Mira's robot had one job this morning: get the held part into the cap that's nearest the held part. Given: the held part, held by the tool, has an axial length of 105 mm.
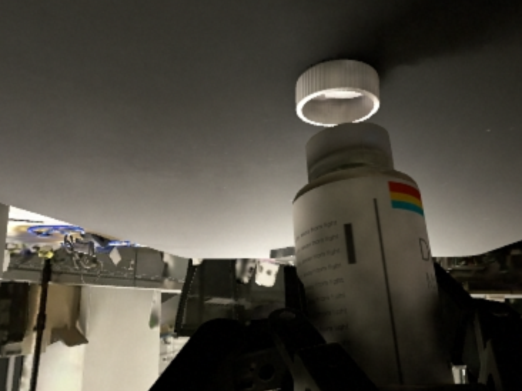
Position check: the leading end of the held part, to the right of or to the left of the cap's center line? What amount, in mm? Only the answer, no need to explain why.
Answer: 3.9 mm right
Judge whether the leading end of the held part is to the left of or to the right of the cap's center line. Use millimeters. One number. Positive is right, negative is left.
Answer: 3.9
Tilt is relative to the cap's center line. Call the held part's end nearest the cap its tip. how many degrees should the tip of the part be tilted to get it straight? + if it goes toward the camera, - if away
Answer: +8°
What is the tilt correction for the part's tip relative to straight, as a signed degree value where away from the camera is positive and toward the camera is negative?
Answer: -8°
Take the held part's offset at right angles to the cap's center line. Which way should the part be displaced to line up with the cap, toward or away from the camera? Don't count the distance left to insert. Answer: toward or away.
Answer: away
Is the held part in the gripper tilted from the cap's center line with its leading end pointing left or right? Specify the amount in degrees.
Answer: 5 degrees left
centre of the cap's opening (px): (337, 109)
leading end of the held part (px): (346, 145)
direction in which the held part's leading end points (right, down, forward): [-0.05, -0.95, 0.31]
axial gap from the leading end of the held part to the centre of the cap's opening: 27.1 mm
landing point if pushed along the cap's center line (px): (345, 86)
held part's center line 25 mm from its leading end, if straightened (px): (347, 202)
